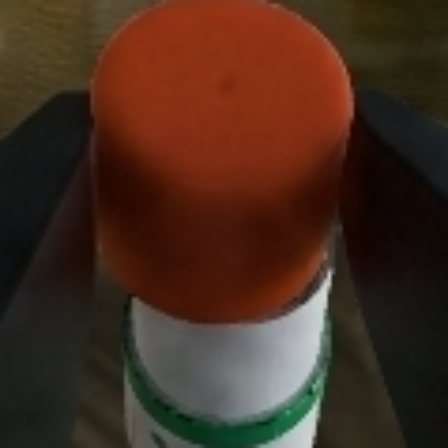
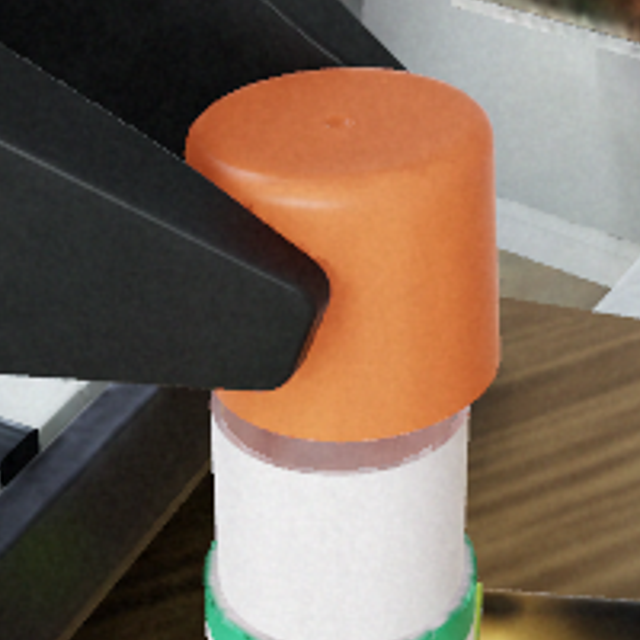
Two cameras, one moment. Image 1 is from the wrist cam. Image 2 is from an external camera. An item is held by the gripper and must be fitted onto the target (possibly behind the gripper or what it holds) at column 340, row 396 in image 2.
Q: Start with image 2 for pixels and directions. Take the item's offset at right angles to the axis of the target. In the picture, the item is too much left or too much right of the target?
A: Too much right
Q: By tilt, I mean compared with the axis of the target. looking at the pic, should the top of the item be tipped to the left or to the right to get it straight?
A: right
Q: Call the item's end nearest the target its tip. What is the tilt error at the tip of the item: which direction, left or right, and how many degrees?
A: Right, 3°
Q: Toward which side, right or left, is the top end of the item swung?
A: left
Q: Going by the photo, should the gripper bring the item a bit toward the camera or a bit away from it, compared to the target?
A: A bit toward the camera, 2.1 mm.
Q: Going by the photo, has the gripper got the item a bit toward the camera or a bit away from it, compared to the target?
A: A bit away from the camera, 2.1 mm.
